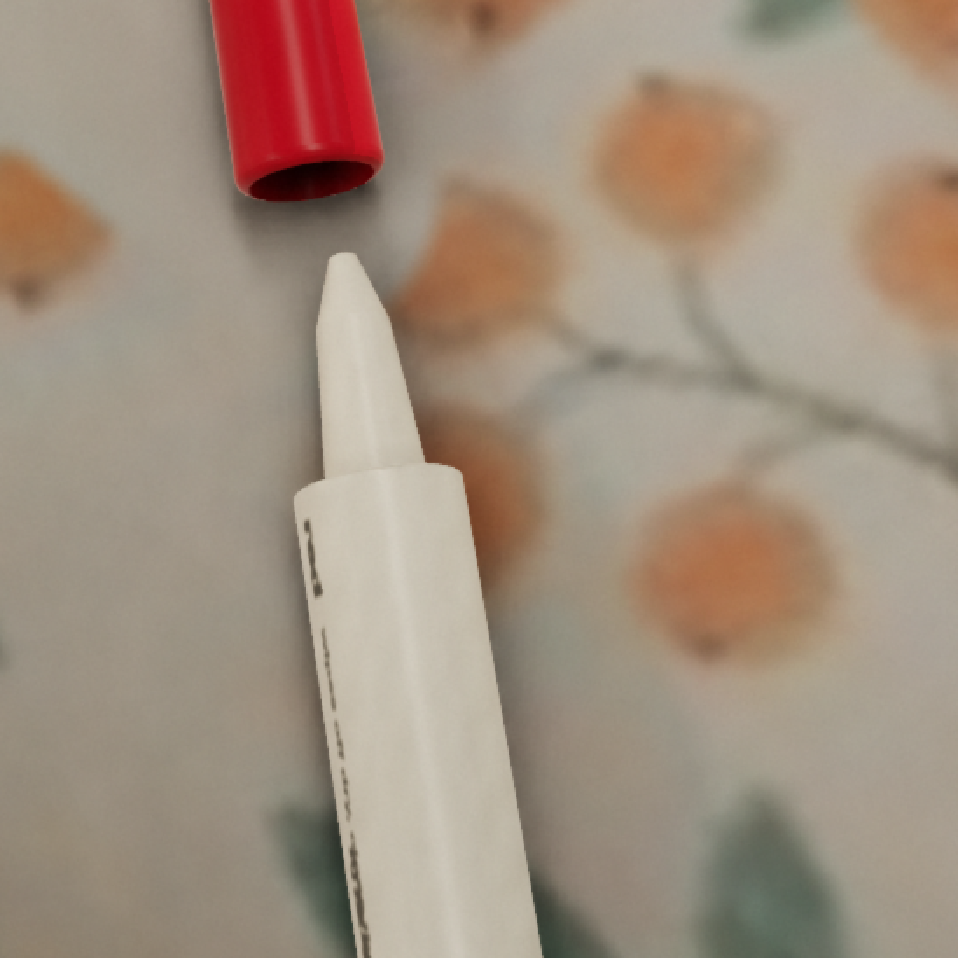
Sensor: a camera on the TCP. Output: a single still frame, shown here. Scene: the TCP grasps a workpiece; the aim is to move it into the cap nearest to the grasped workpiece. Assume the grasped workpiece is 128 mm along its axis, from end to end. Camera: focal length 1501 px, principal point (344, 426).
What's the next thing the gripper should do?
Swing the workpiece's tail end 8° away from the camera, pivoting on its leading end. Shift the workpiece 4.2 mm toward the camera. Then push it straight in.
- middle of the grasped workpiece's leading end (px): (342, 256)
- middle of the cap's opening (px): (311, 181)
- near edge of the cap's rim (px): (308, 163)
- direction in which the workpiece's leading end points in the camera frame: [-0.14, -0.95, 0.26]
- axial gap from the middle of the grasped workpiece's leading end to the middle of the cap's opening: 7.7 mm
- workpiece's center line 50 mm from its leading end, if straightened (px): (419, 713)
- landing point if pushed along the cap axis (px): (331, 189)
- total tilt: 8°
